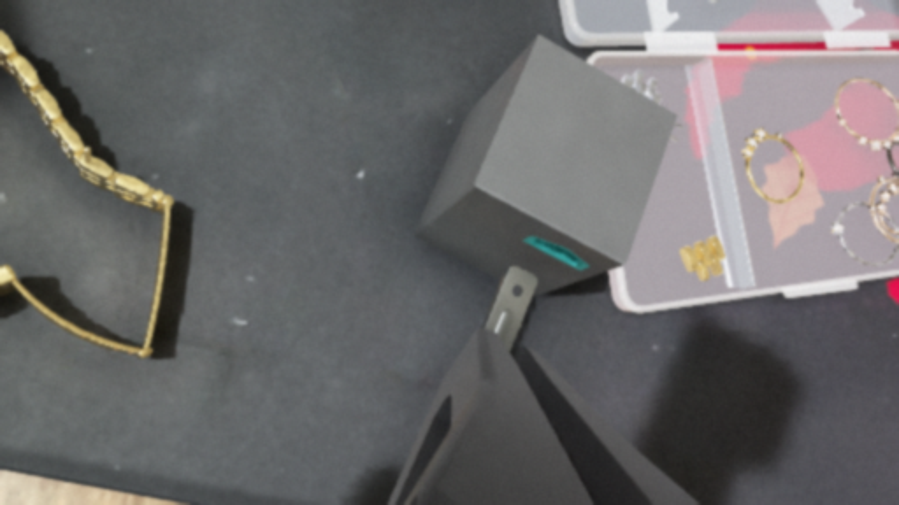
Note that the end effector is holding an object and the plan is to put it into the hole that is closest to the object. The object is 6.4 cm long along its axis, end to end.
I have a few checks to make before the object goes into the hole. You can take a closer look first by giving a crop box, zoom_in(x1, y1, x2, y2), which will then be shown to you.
zoom_in(440, 170, 620, 350)
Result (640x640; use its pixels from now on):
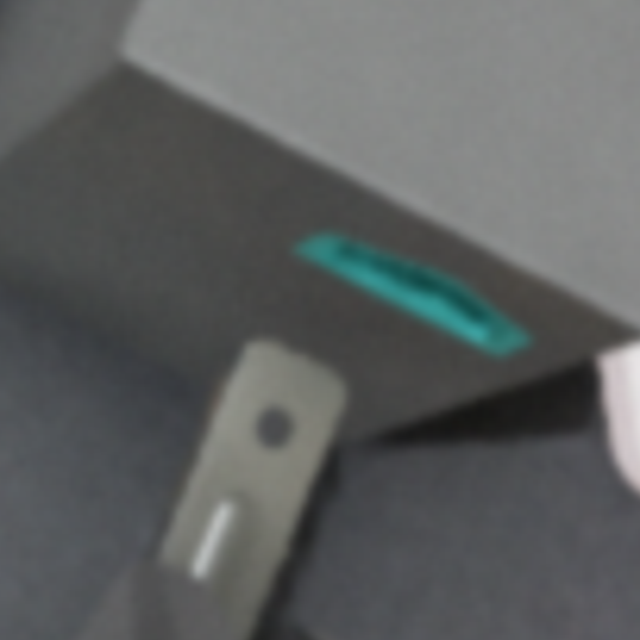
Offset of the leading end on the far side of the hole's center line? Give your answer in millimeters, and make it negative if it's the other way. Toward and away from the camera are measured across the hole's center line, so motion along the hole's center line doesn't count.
0
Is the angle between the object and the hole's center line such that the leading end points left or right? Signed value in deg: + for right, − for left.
+1
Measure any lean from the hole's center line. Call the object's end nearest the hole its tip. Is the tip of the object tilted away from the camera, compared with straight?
No
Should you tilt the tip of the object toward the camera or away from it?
away
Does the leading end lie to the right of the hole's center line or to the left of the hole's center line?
Left
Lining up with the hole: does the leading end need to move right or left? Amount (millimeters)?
5 mm right
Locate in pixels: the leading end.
[298, 355]
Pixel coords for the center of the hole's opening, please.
[421, 291]
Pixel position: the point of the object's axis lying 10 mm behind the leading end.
[228, 528]
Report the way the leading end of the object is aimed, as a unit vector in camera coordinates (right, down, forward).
[0.38, -0.91, 0.18]
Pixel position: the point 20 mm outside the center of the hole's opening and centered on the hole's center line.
[291, 630]
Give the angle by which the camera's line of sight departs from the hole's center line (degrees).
69
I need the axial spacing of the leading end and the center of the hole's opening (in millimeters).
6
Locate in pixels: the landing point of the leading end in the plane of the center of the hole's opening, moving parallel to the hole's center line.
[336, 257]
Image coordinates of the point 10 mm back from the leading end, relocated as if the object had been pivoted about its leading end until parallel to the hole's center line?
[231, 524]
